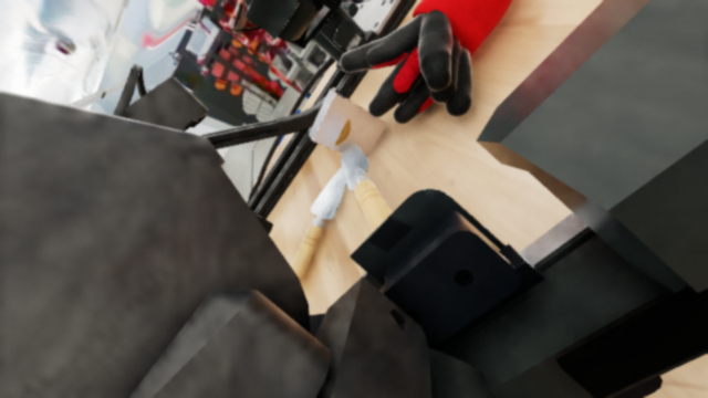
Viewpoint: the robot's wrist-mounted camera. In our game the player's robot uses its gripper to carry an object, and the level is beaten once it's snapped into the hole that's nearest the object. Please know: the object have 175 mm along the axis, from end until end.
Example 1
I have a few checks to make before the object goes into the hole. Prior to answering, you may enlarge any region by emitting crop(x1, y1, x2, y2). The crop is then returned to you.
crop(290, 90, 410, 210)
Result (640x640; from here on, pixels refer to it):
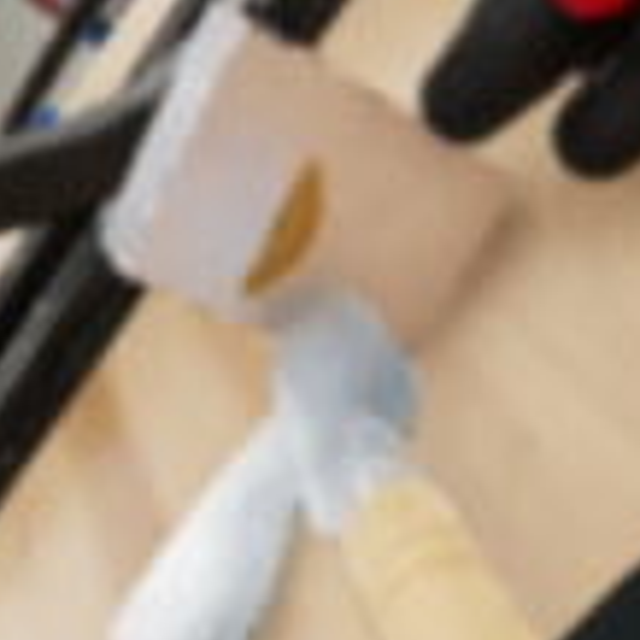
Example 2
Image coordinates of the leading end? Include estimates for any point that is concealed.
(288, 298)
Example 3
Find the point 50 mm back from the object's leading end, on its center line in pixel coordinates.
(354, 419)
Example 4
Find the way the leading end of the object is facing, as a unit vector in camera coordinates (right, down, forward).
[-0.25, -0.58, 0.78]
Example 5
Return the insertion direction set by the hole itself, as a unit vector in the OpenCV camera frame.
[-0.32, -0.56, 0.76]
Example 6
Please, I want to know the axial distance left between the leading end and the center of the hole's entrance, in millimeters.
2.0 mm
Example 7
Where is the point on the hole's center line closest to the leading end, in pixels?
(294, 239)
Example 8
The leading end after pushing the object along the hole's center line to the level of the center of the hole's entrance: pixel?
(285, 294)
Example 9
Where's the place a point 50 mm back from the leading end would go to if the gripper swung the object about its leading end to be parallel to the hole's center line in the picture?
(374, 414)
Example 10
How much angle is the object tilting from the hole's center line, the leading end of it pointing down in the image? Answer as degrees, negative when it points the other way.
0
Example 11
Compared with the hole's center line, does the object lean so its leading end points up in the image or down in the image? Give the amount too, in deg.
0°
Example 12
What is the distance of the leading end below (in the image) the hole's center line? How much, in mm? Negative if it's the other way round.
12.0
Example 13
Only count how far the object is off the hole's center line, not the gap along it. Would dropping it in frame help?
No
